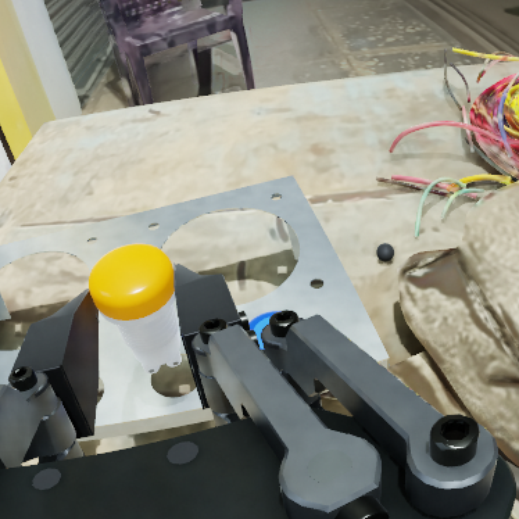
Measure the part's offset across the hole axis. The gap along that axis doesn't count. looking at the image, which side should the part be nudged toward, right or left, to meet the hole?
right
